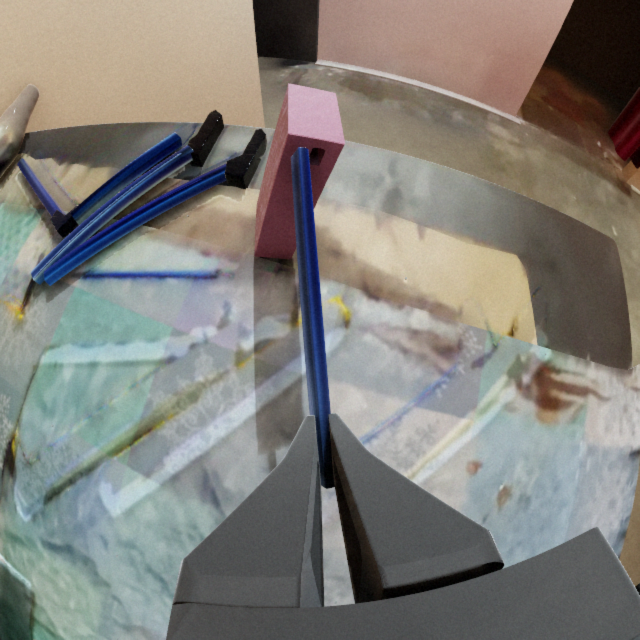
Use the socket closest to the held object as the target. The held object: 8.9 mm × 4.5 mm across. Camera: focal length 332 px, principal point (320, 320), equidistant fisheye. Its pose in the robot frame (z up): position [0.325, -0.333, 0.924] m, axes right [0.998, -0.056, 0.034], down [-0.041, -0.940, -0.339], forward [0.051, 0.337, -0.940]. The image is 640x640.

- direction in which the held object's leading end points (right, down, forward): [-0.08, -0.99, 0.10]
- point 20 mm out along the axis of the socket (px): (318, 189)
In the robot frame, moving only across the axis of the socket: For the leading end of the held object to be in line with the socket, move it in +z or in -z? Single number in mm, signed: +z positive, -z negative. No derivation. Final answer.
-6
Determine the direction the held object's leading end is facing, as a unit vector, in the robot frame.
[-0.04, 0.97, 0.24]
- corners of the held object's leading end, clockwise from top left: (298, 146), (309, 148), (300, 159), (290, 157)
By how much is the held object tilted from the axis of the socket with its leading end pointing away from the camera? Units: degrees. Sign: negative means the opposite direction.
-14
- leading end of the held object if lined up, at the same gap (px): (316, 163)
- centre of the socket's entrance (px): (316, 156)
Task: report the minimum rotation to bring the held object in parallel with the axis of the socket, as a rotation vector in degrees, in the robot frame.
[-14, 0, -2]
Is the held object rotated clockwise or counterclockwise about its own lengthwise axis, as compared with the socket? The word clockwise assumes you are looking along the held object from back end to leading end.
clockwise
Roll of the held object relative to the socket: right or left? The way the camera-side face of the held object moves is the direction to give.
right
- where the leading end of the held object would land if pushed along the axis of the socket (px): (299, 146)
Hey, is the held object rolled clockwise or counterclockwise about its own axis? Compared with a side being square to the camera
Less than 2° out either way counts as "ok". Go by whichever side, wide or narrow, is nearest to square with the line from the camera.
clockwise
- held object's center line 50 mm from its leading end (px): (308, 269)
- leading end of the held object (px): (299, 153)
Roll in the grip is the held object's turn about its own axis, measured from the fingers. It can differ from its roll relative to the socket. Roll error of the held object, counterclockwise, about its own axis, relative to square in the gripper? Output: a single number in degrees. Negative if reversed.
-26
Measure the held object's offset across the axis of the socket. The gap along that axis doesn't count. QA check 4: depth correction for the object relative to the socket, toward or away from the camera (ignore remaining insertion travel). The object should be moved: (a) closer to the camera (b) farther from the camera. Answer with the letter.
b
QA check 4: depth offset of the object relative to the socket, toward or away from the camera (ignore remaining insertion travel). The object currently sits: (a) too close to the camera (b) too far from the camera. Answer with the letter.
a
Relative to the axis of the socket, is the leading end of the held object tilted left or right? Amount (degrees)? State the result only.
left, 1°
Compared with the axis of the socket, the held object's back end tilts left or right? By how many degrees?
right, 1°
